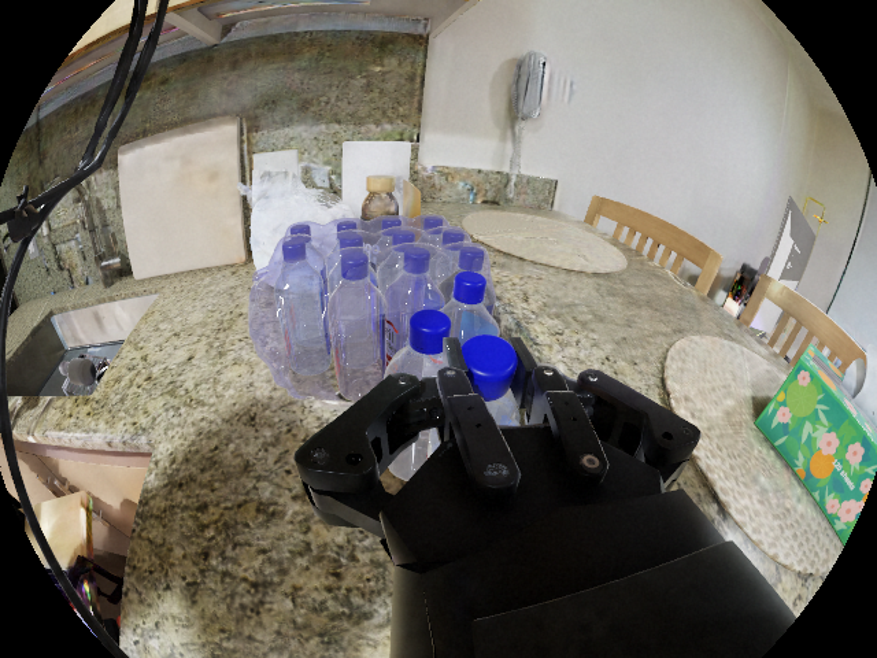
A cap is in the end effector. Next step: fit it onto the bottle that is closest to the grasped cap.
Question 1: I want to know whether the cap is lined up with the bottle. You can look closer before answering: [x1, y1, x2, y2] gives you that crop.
[400, 300, 540, 440]
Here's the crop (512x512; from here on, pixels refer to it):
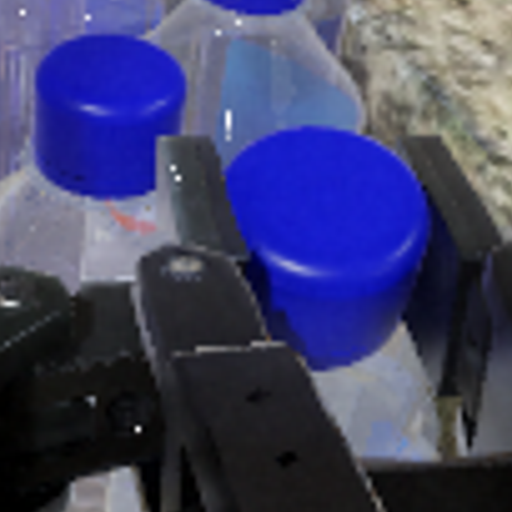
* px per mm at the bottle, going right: 6.7
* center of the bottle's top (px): [365, 331]
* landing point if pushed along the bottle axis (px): [296, 322]
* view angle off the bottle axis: 47 deg
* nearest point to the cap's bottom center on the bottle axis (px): [376, 295]
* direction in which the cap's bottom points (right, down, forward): [-0.03, 0.71, 0.71]
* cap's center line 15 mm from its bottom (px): [320, 220]
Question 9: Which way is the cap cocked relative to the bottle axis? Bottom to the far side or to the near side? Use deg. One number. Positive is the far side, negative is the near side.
11
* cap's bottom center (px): [305, 286]
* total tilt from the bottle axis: 11 deg
